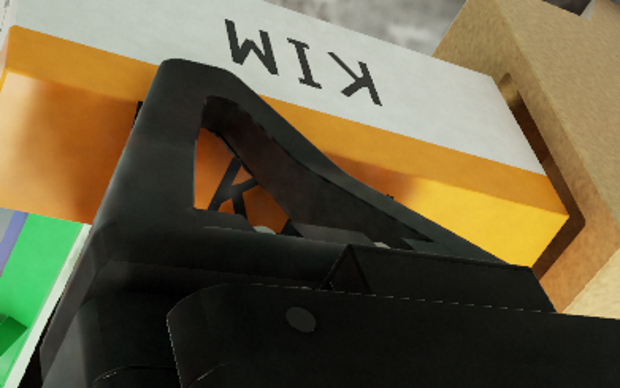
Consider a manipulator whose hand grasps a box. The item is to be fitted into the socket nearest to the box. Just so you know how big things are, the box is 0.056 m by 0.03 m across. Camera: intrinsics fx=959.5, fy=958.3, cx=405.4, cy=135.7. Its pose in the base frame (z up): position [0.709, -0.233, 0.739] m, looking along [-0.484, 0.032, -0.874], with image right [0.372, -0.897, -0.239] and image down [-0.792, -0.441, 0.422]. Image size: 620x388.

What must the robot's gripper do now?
Roll the box 2° clockwise, as seen from its back end. Move the box 1.8 mm to the near side. Then push it straight in.
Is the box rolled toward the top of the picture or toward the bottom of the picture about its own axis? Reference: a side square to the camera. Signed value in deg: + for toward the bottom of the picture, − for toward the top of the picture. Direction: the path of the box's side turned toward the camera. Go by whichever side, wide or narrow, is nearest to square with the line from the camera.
32
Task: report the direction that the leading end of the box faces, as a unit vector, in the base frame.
[-0.10, -0.86, -0.51]
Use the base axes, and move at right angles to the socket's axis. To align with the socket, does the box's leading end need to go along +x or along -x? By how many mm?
+x, 1.4 mm
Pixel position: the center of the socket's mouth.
(508, 186)
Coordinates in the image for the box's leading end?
(497, 185)
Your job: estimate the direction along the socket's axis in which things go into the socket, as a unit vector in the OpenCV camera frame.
[0.85, 0.25, 0.47]
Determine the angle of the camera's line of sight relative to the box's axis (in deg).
56°
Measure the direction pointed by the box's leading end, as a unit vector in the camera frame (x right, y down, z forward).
[0.85, 0.24, 0.46]
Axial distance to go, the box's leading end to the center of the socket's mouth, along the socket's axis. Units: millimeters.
1.9 mm
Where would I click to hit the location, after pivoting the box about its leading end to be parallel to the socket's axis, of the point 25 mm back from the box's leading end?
(413, 161)
